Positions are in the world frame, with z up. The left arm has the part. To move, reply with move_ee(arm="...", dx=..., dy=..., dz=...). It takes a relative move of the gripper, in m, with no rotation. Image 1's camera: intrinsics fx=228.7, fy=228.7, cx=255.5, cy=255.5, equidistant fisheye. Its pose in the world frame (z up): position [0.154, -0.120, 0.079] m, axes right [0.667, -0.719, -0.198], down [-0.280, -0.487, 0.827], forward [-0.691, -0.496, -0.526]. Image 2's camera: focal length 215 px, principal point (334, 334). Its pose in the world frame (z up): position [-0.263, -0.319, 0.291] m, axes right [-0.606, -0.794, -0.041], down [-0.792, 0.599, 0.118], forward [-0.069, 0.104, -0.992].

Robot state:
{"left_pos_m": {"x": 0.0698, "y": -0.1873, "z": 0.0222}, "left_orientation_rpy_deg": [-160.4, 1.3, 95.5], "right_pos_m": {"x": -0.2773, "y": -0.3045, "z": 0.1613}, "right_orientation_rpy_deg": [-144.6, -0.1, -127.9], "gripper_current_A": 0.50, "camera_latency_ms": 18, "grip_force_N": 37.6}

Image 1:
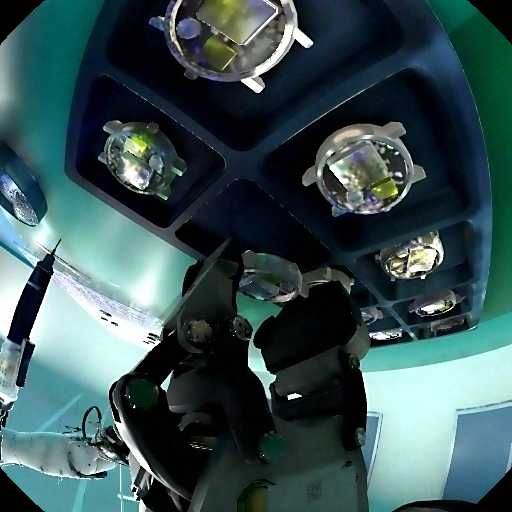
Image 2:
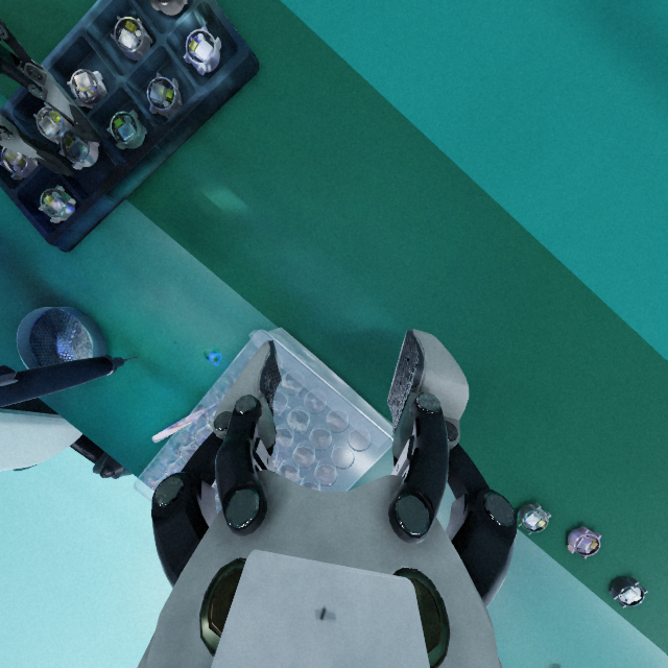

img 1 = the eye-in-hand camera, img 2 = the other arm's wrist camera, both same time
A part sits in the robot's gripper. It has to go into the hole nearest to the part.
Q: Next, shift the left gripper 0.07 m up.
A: move_ee(arm="left", dx=0.0000, dy=0.0000, dz=0.0700)
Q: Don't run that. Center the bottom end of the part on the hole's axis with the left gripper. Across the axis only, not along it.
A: move_ee(arm="left", dx=0.0004, dy=0.0151, dz=0.0000)
